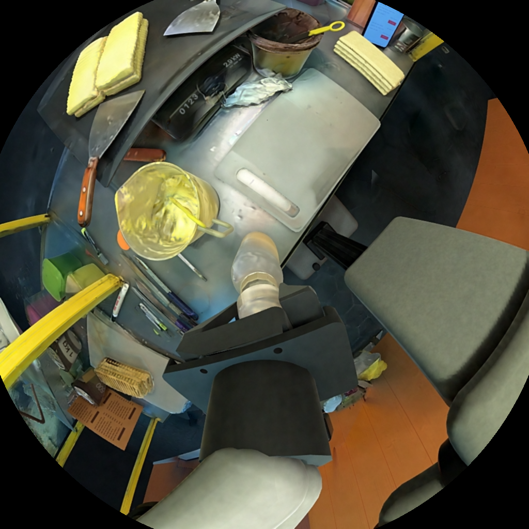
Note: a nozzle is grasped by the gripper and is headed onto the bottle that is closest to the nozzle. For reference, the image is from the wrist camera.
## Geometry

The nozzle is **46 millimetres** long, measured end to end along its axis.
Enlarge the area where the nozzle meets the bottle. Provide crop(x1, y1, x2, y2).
crop(210, 250, 310, 350)
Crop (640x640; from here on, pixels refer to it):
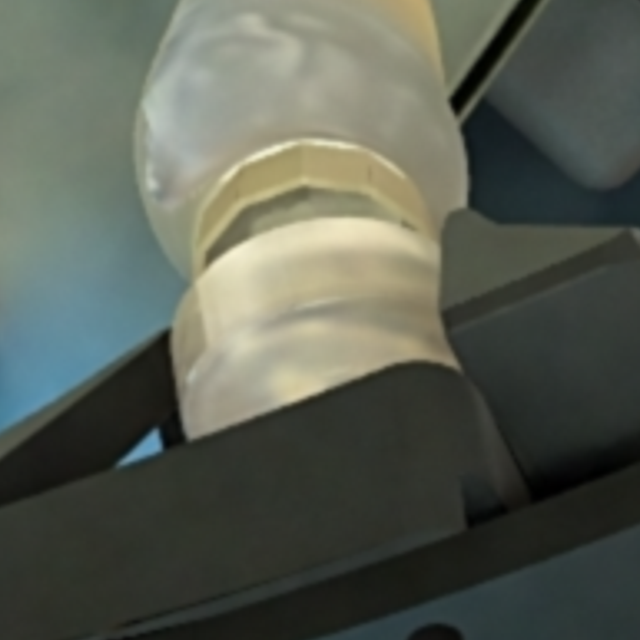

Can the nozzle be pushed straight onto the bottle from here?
No. Tilt the nozzle's back end 5.9° left and 19.5° to the near side, pivoting on its leading end. Then push it straight on.

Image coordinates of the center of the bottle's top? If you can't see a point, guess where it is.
(318, 297)

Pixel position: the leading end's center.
(320, 322)

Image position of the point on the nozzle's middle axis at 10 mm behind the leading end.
(329, 375)

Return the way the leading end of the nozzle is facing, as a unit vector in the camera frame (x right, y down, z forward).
[-0.13, -0.60, 0.79]

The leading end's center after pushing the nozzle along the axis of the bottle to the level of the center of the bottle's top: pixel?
(320, 297)

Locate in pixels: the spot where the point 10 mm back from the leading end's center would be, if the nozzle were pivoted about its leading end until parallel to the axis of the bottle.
(321, 357)
